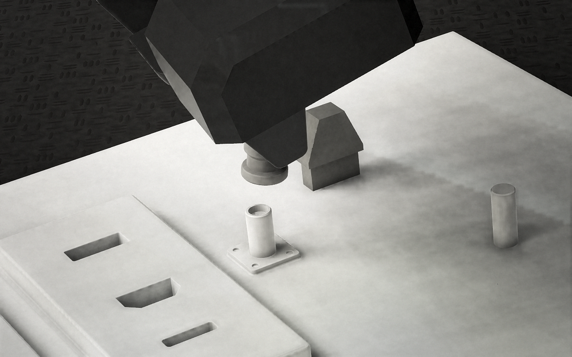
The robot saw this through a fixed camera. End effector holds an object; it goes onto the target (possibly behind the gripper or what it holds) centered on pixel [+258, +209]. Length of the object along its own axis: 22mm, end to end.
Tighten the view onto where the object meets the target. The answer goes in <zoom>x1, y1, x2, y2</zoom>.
<zoom>200, 120, 310, 230</zoom>
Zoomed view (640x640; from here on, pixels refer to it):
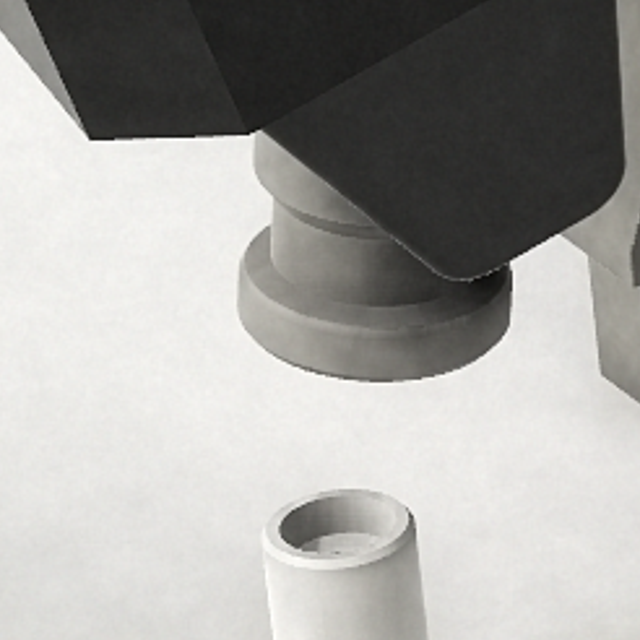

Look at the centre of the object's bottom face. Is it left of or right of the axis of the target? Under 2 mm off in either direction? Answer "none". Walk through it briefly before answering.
Leading end at (373,319), target at (337,524)
Gap along the axis ≈ 11.4 mm
Pushed straight on, it lands at (395,507)
Its miss has a component of 60.0 px right
Scale that way ≈ 18.7 px/mm
Offset = 60.0 / 18.7 = 3.2 mm
Final answer: Right

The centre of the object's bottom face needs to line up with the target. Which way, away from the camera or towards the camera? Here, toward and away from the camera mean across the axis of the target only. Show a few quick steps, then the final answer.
Leading end at (373,319), target at (337,524)
Gap along the axis ≈ 11.4 mm
Pushed straight on, it lands at (395,507)
Its miss has a component of 9.9 px away from the camera
Scale that way ≈ 9.0 px/mm
Offset = 9.9 / 9.0 = 1.1 mm
Final answer: Towards

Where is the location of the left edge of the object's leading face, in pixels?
(236,319)

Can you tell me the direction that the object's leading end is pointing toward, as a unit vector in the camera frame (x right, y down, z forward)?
[-0.04, 0.87, 0.48]

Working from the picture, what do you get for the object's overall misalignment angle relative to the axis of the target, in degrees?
8 degrees
